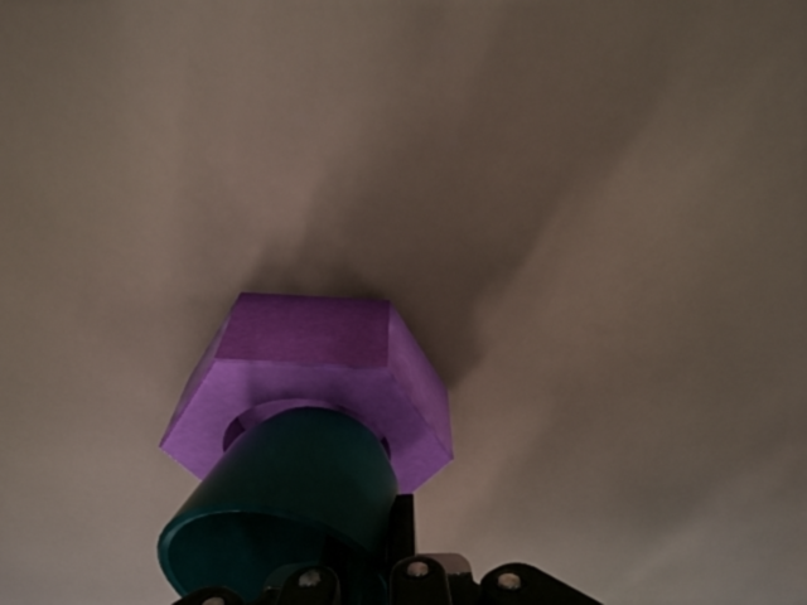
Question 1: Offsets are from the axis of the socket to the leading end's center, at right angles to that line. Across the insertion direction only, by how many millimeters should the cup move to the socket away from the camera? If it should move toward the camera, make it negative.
+8.5 mm
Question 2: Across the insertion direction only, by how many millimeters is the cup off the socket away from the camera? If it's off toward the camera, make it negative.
-8.5 mm
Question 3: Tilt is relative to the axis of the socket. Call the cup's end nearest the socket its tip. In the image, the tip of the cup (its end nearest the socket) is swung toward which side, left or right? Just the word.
right
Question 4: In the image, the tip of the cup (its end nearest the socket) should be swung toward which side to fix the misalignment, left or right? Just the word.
left
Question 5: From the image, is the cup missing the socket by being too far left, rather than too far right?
No
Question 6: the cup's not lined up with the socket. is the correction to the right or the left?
to the left
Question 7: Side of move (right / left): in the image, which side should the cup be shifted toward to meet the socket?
Left
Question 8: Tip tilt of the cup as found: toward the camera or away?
As found, the tip is tilted 5° away from the camera.
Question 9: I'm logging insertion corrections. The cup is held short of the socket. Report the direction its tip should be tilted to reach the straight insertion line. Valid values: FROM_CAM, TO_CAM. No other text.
TO_CAM
